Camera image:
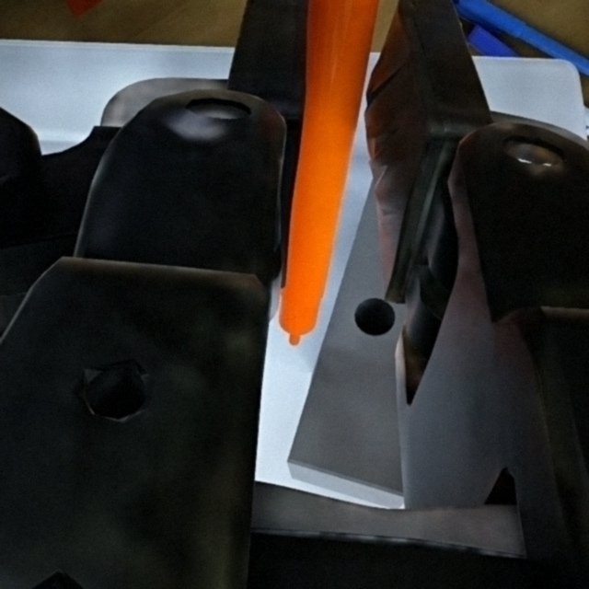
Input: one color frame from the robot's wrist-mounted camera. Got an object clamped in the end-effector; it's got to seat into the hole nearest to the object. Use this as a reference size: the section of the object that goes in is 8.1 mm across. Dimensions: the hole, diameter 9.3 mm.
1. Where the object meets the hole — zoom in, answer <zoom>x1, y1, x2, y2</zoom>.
<zoom>130, 130, 480, 480</zoom>
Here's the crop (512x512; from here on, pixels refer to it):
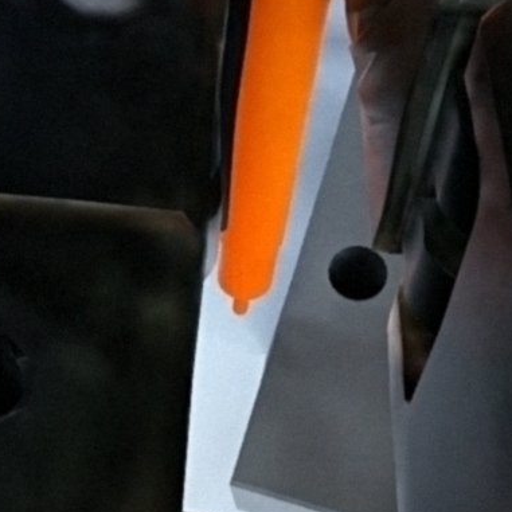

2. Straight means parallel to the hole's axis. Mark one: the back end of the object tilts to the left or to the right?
right

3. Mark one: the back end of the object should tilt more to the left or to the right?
left

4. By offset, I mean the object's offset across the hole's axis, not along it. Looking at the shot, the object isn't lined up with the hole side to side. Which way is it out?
Left

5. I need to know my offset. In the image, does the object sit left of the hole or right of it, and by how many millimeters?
Left of it, 18.1 mm

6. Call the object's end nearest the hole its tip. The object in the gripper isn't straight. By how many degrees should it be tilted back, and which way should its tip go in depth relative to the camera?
13°, tip away from the camera

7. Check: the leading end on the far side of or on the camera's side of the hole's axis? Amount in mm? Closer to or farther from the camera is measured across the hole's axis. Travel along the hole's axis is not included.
Camera's side, 8.1 mm

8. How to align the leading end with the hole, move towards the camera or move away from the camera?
Away

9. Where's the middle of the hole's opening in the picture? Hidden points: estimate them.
(357, 272)

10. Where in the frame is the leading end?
(239, 311)

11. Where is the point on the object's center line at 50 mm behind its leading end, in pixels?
(274, 73)

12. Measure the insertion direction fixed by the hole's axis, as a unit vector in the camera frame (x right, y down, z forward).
[0.04, 0.41, 0.91]

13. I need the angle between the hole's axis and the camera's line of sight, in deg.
22°

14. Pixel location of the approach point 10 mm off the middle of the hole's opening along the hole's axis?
(362, 247)

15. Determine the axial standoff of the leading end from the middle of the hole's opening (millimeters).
2.2 mm

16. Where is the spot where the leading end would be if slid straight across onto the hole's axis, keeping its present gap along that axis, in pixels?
(358, 267)

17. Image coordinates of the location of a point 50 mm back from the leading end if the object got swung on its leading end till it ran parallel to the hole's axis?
(219, 152)

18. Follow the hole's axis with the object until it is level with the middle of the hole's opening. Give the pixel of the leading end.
(240, 316)
